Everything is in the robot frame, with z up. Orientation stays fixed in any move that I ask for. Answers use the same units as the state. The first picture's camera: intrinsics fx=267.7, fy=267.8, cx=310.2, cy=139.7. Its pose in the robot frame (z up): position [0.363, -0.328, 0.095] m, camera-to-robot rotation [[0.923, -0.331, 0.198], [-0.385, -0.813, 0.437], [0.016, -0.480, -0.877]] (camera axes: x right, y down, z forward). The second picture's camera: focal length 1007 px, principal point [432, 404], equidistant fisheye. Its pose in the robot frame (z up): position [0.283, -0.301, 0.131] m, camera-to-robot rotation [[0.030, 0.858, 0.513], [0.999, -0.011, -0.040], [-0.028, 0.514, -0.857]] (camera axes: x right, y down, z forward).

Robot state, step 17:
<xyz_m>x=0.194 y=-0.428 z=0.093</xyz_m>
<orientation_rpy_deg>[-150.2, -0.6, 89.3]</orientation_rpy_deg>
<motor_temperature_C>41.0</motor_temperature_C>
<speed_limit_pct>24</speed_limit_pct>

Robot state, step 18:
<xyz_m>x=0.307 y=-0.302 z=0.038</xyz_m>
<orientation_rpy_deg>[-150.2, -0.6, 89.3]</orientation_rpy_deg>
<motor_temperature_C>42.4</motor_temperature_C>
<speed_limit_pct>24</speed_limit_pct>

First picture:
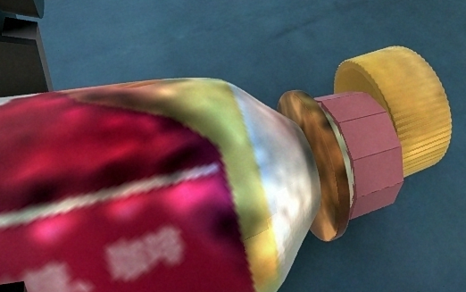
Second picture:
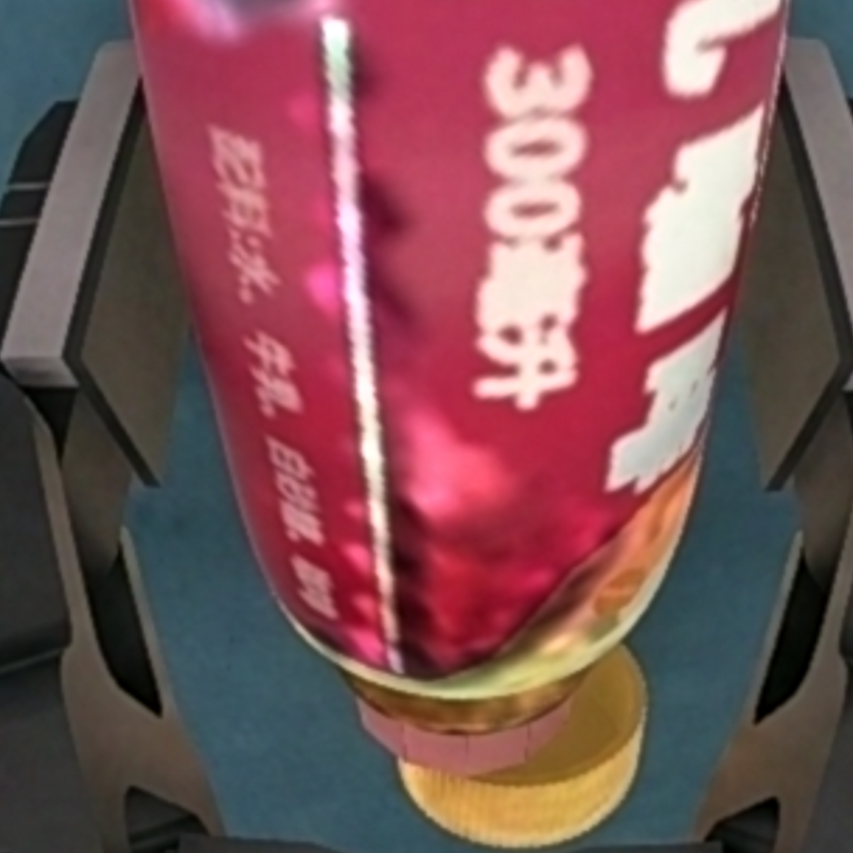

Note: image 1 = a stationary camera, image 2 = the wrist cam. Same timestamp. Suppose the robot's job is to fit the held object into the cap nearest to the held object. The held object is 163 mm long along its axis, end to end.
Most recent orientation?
[-150.2, -0.6, 89.3]
